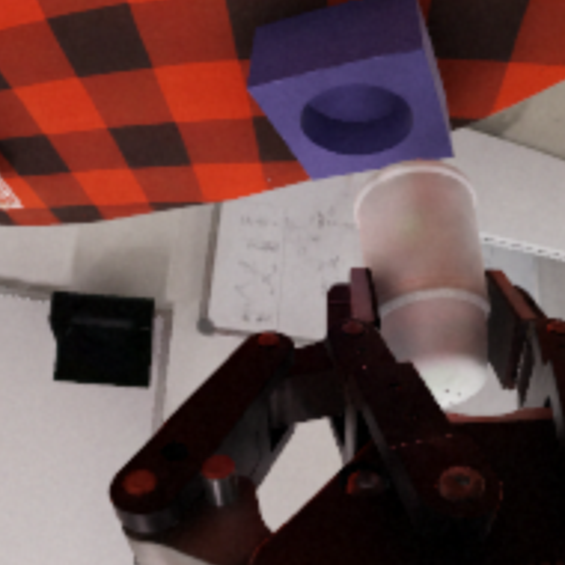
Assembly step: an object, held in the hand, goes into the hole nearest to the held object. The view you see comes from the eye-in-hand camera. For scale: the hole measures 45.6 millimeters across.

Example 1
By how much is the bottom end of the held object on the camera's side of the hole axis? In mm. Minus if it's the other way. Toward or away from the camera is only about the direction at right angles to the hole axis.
4.0

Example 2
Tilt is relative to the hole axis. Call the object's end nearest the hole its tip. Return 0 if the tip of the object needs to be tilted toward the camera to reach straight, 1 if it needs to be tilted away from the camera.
0

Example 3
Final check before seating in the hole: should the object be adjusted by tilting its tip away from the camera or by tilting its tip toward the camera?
It should be adjusted by tilting its tip 11.1° toward the camera.

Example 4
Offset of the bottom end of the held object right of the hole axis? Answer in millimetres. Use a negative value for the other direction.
20.3

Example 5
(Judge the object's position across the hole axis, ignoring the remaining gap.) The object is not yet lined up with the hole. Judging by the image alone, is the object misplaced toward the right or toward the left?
Toward the right
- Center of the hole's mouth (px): (356, 122)
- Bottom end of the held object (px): (414, 202)
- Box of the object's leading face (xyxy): [353, 158, 474, 239]
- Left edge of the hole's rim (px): (300, 125)
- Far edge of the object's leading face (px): (414, 240)
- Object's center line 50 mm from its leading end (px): (432, 327)
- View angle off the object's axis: 48.5°
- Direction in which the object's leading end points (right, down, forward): [0.02, -0.84, 0.55]
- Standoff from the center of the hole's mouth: 40.6 mm
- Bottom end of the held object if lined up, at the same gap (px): (358, 209)
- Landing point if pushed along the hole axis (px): (407, 114)
